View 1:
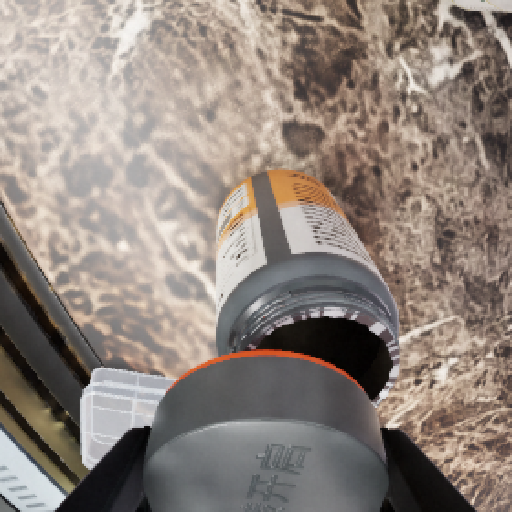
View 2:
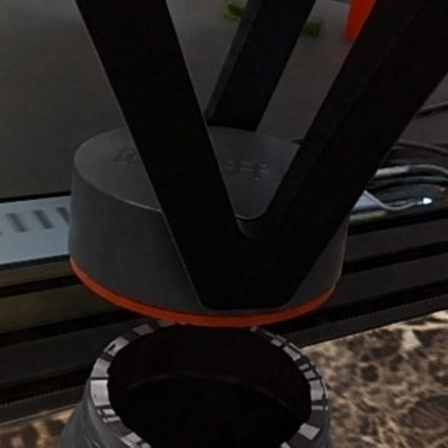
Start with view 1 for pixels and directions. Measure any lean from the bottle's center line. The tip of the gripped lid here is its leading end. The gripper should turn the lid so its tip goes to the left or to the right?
So the tip goes to the left.

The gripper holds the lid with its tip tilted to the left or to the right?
The tip is tilted to the right.

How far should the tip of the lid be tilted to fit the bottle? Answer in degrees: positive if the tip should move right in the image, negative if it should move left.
-5°

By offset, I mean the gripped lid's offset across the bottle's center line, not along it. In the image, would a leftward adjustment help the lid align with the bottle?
No

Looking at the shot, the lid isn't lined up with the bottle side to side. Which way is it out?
Left

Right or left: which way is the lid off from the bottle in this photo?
It's off to the left.
